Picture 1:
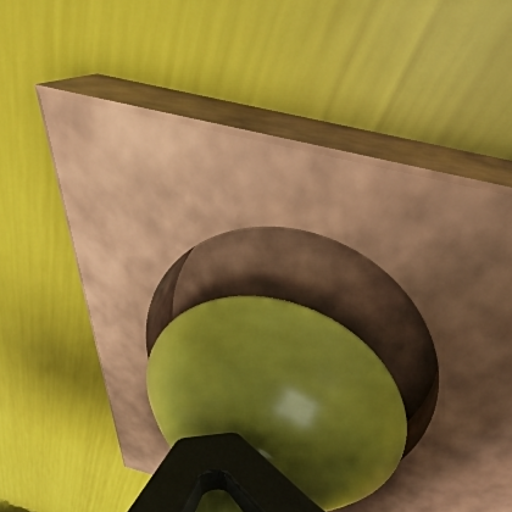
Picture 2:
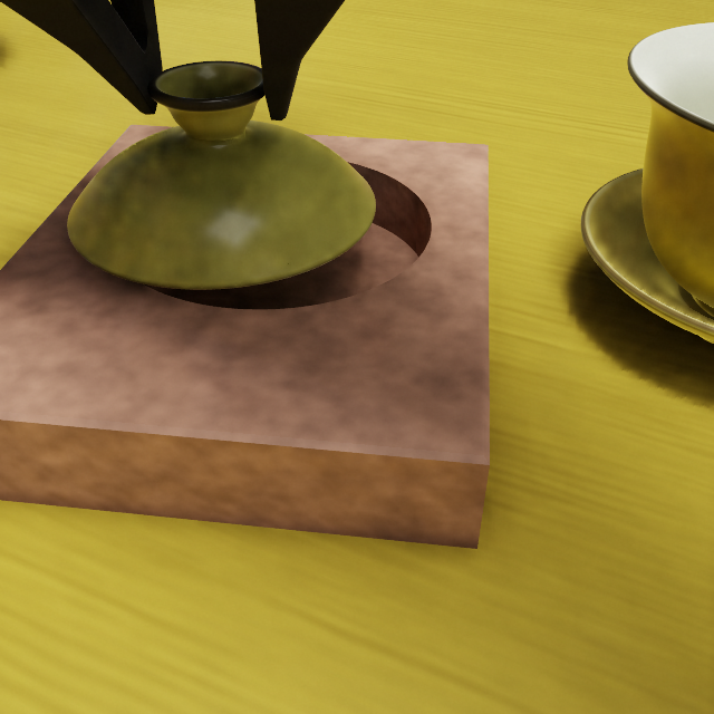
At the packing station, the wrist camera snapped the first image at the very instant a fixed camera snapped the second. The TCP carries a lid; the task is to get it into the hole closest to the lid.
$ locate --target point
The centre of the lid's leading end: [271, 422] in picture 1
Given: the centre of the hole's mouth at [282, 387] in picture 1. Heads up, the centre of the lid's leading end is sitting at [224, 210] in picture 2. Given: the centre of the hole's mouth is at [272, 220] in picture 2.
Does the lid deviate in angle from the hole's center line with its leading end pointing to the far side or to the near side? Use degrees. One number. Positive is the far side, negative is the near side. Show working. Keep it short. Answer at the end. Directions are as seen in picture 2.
Leading end at [224, 210]
30 mm back along its center line: [211, 92]
If it were straight, that would be at [213, 92]
The difference has a component of 0.2 px to the far side
At about 1.52 px/mm, that's 0.2 / 1.52 = 0.1 mm
Its back end leans asin(0.1 / 30) = 0° that way
So: 0

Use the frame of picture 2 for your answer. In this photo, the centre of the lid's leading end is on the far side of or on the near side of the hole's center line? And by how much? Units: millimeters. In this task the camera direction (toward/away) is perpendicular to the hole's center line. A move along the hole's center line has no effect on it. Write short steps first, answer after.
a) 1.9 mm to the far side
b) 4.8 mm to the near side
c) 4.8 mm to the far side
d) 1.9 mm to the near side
Picture 2: leading end at [224, 210], hole at [272, 220]
Picture 1: leading end at [271, 422], hole at [282, 387]
Let g be the gap along the axis, d the offset away from picture 2's camera, and s the offset to the right in picture 2
s ≈ -11.6 mm
In picture 2 it looks 3.1 mm out along the axis: 0.88 g + 0.47 d + 0.01 s = 3.1
In picture 1 it looks 1.2 mm across the axis (right is positive): -0.88 d - 0.47 s = 1.2
Solving: g = 1.1 mm, d = 4.8 mm
So: c

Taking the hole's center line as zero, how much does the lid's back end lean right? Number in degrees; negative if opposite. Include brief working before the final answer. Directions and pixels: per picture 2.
Leading end at [224, 210]
30 mm back along its center line: [211, 92]
If it were straight, that would be at [213, 92]
The difference has a component of 1.8 px left
At about 4.39 px/mm, that's 1.8 / 4.39 = 0.4 mm
Its back end leans asin(0.4 / 30) = 1° that way, so its leading end points right
So: -1

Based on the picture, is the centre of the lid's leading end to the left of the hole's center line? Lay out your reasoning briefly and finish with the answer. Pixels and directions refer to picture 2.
Leading end at [224, 210], hole at [272, 220]
Gap along the axis ≈ 1.1 mm
Pushed straight in, it lands at [225, 214]
Its miss has a component of 46.4 px left
Scale that way ≈ 4.0 px/mm
Offset = 46.4 / 4.0 = 11.6 mm
So: Yes
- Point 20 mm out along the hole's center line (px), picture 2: [267, 144]
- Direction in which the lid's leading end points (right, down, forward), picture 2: [0.01, 0.80, 0.60]
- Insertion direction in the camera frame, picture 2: [-0.01, 0.79, 0.61]
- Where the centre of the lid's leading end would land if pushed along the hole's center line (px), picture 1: [272, 420]

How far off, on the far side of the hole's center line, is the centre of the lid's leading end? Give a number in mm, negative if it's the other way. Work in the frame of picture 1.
+12.5

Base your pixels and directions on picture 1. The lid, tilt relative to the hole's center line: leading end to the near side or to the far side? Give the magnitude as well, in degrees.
1 degree to the near side
